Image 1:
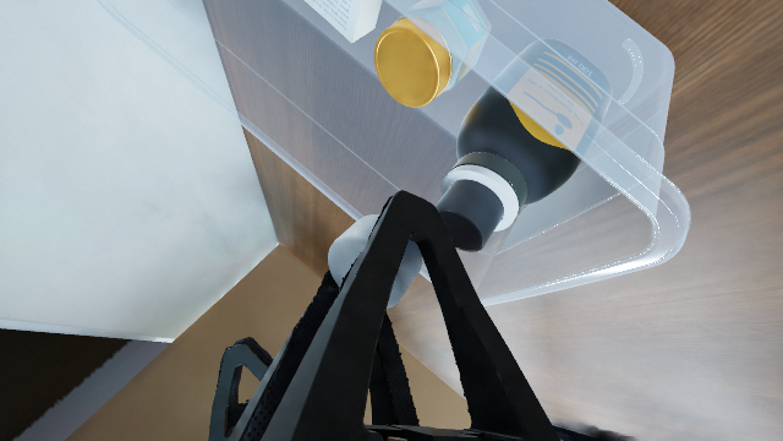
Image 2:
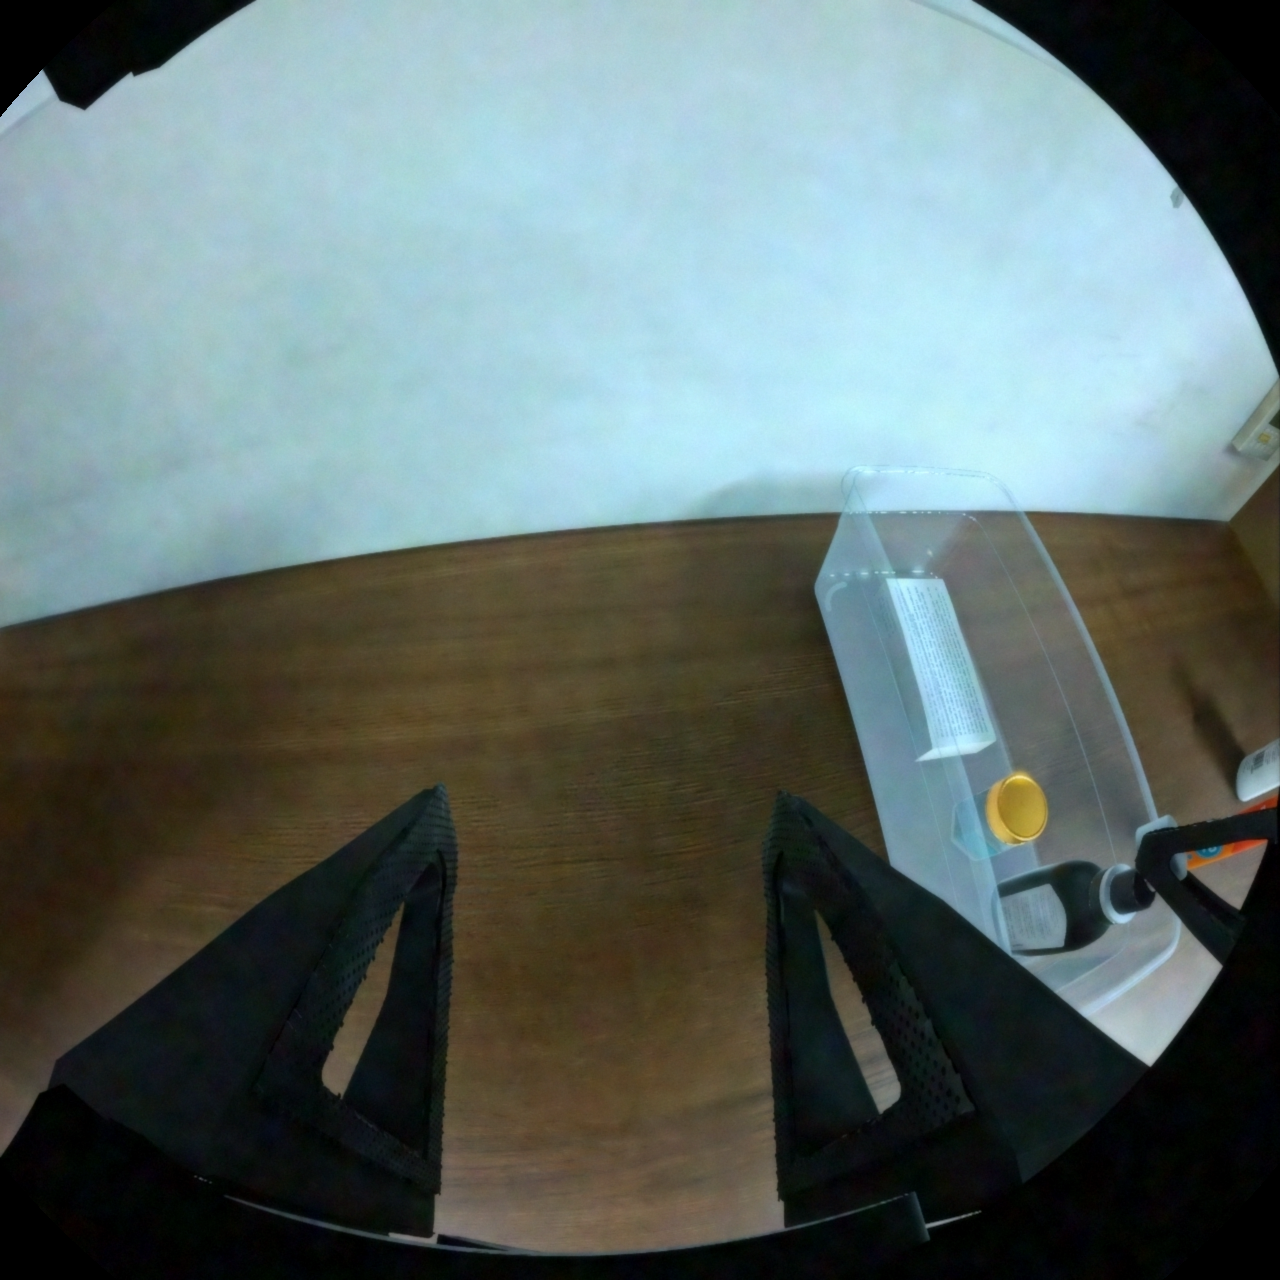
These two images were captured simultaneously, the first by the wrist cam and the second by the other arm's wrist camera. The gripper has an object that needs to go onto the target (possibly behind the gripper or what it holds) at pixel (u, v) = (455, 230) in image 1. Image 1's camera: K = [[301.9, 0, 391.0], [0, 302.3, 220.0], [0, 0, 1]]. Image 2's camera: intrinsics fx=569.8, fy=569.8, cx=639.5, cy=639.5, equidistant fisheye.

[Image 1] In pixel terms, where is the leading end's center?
[385, 250]
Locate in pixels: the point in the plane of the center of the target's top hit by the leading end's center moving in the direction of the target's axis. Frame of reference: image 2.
[1120, 867]
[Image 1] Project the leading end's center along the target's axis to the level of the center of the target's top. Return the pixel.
[410, 219]
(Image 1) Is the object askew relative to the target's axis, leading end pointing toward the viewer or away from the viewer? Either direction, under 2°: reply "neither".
Away
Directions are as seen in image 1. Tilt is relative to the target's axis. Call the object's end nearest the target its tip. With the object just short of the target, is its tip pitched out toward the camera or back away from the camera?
Back away from the camera
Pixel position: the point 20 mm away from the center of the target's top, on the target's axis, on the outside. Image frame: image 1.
[425, 272]
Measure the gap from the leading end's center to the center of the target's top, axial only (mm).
17.2
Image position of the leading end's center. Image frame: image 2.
[1147, 859]
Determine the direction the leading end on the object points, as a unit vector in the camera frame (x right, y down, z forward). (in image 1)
[0.46, -0.46, 0.76]
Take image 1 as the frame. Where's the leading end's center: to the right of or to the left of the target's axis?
Left
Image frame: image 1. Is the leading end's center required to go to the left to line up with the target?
No
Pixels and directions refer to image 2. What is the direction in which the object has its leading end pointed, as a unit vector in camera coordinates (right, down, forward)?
[-0.44, 0.51, 0.74]
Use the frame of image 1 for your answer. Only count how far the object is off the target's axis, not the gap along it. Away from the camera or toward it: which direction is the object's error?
Away from the camera.
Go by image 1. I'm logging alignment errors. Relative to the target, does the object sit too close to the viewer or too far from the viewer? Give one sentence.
It sits too far from the viewer.
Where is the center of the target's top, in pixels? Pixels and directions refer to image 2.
[1144, 887]
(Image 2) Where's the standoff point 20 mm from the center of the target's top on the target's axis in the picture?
[1174, 878]
